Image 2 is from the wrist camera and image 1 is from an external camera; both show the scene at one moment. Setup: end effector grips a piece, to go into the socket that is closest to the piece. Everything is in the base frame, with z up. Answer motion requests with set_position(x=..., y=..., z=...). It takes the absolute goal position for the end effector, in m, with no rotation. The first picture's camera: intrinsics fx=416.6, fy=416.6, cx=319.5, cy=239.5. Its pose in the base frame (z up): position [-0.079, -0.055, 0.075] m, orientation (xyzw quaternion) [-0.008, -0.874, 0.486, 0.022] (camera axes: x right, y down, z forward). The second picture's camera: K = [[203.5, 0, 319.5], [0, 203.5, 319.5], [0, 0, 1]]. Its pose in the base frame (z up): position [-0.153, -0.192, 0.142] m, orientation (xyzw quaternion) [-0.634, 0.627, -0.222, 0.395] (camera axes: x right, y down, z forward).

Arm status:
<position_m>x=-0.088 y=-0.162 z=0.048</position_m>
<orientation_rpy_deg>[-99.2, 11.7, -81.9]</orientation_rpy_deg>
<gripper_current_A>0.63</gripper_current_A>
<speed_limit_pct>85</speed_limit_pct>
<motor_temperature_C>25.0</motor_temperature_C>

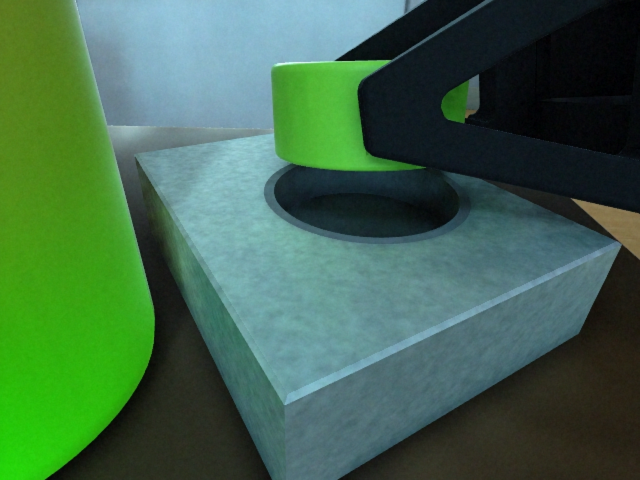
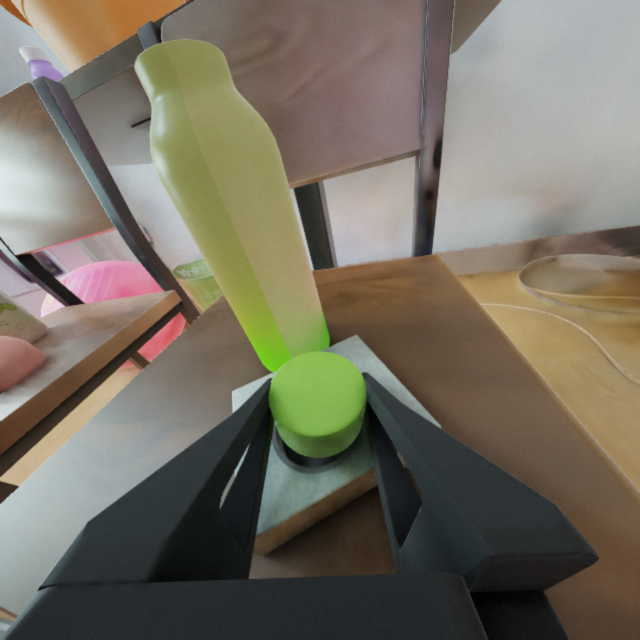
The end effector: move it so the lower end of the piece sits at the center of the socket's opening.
set_position(x=-0.088, y=-0.158, z=0.039)

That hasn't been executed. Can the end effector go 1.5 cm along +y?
set_position(x=-0.088, y=-0.147, z=0.048)
